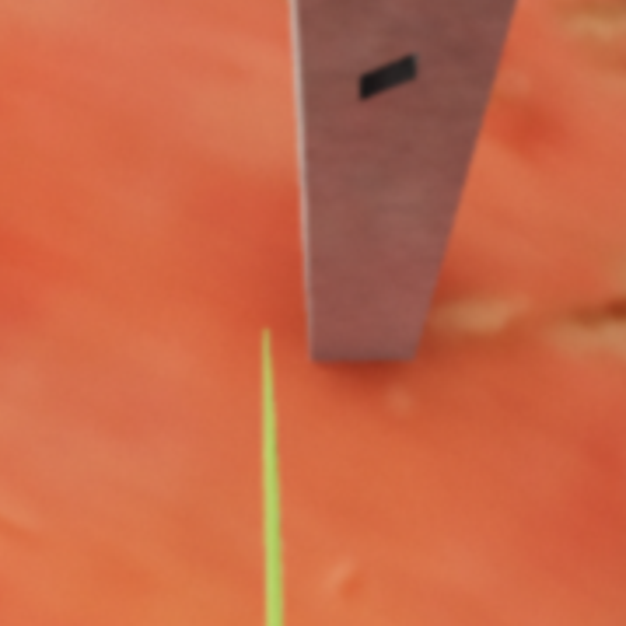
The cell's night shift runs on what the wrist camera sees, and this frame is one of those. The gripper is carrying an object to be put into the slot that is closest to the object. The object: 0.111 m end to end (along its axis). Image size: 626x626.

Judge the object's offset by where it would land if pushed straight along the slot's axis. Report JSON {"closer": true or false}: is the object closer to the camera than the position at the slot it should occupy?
{"closer": false}
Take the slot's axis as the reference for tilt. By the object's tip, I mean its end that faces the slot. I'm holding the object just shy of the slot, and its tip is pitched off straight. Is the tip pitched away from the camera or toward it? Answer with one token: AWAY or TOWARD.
AWAY
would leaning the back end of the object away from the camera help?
yes
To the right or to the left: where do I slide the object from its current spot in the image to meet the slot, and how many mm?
To the right, 12.0 mm
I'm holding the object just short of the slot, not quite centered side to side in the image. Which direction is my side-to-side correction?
Rightward.
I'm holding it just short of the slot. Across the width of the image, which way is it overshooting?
To the left.
